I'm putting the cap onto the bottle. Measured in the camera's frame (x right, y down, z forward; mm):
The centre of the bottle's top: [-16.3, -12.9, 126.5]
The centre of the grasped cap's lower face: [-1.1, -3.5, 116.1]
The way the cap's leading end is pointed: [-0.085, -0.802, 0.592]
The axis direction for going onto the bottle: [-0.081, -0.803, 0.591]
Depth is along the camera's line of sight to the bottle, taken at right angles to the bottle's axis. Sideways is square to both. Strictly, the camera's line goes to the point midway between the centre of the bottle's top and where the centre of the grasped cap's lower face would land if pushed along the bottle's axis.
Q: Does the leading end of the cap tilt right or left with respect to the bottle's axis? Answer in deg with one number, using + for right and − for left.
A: 0
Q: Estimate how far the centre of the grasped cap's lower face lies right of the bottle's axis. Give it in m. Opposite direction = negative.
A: 0.0140
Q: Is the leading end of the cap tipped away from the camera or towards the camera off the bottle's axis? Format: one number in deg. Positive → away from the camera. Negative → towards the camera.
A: 0
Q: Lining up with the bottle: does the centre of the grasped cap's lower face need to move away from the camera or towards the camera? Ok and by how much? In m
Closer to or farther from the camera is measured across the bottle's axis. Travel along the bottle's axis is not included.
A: Away, 0.0033 m
